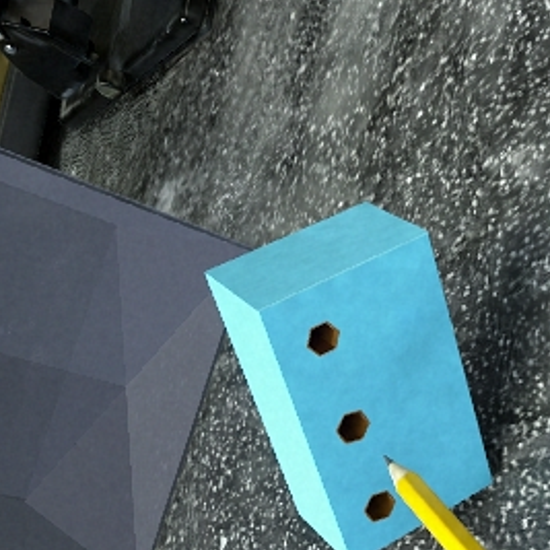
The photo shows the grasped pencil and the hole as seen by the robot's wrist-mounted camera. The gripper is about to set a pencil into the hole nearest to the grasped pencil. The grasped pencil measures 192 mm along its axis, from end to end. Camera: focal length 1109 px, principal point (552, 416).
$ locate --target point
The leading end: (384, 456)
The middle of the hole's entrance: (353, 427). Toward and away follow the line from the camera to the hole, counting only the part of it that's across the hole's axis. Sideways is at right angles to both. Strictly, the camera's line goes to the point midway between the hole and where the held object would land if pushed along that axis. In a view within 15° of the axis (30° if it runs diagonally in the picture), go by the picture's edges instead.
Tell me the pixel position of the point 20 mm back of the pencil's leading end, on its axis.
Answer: (417, 495)
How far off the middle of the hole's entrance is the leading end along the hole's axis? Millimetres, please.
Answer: 13.3 mm
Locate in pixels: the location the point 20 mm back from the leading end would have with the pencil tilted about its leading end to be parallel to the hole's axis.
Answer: (424, 488)
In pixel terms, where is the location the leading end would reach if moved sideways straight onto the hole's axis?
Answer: (377, 446)
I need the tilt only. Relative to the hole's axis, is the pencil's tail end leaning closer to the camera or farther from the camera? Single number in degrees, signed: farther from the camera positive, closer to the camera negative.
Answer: -0.5
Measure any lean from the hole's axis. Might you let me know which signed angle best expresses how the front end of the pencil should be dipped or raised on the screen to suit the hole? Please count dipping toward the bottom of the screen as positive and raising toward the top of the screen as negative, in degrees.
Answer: +6.2°
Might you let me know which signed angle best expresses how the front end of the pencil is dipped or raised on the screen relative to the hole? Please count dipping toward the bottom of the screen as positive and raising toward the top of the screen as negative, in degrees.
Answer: -6.2°
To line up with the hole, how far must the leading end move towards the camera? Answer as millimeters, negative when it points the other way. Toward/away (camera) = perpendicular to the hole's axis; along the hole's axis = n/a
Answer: +3.6
